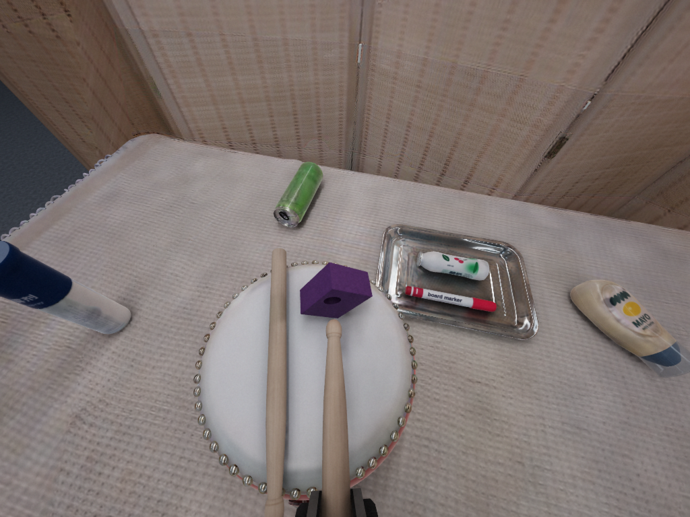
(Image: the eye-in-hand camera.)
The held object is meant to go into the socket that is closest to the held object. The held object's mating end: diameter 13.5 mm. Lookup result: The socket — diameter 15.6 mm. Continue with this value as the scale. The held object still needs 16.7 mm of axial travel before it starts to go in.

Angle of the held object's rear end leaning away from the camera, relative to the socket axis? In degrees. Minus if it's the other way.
-4
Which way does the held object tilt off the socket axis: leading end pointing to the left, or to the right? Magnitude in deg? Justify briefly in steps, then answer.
Leading end at (333, 319)
50 mm back along its center line: (334, 383)
If it were straight, that would be at (340, 383)
The difference has a component of 5.6 px to the left
At about 1.34 px/mm, that's 5.6 / 1.34 = 4.2 mm
Its rear end leans asin(4.2 / 50) = 5° that way, so its leading end points to the right
So: Right, 5°
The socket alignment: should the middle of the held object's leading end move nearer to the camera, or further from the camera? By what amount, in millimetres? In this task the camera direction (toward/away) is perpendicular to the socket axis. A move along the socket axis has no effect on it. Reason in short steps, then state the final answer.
Leading end at (333, 319), socket at (332, 300)
Gap along the axis ≈ 16.7 mm
Pushed straight in, it lands at (331, 301)
Its miss has a component of 1.1 px further from the camera
Scale that way ≈ 0.45 px/mm
Offset = 1.1 / 0.45 = 2.4 mm
So: Nearer, 2.4 mm
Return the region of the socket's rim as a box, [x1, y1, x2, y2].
[323, 296, 340, 304]
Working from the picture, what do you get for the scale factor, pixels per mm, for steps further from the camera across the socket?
0.5
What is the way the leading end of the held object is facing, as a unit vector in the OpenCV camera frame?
[-0.04, -0.79, 0.61]
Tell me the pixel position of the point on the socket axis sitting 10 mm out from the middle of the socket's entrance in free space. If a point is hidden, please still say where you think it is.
(333, 311)
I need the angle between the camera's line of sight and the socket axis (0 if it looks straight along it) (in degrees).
67°
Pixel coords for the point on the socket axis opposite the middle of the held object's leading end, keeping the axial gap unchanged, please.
(334, 318)
